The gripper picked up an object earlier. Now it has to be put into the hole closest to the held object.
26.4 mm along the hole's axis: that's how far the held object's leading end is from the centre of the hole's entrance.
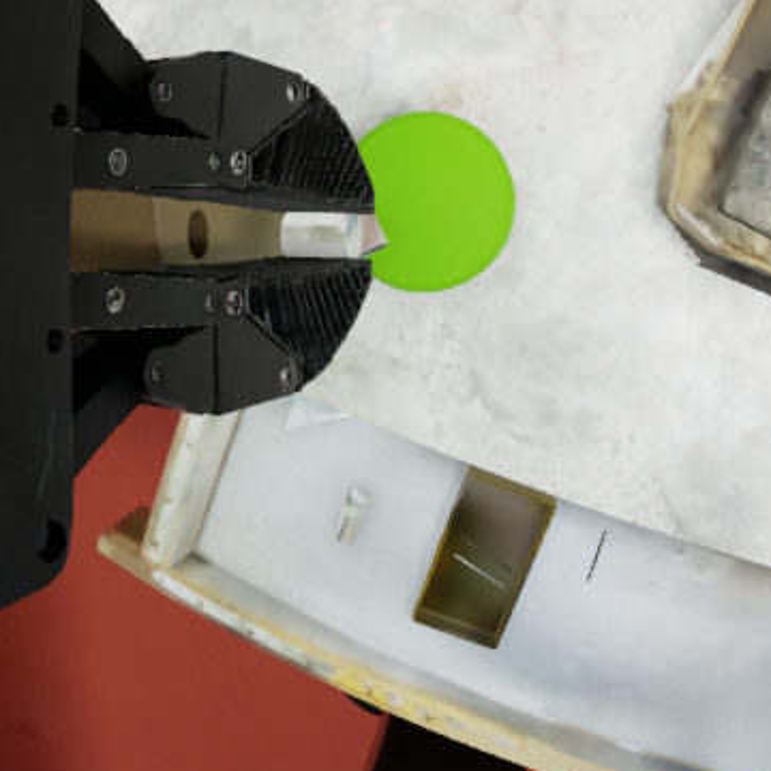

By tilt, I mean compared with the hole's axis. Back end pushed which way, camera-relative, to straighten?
Away from the camera.

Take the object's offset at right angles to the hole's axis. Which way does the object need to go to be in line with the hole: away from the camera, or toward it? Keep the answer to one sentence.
It needs to go toward the camera.

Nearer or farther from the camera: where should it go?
nearer

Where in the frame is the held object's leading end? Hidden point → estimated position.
(289, 234)

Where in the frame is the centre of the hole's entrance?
(198, 234)

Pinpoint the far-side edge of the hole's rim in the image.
(208, 234)

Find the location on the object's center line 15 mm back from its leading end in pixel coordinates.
(340, 235)

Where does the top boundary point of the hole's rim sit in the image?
(197, 209)

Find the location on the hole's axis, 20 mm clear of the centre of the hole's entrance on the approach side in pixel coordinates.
(264, 233)

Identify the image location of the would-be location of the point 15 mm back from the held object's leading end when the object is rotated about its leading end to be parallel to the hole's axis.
(342, 233)

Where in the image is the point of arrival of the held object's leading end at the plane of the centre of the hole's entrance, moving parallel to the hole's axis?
(202, 236)

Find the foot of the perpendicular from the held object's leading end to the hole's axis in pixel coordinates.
(286, 232)

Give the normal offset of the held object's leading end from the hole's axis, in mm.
2.6 mm
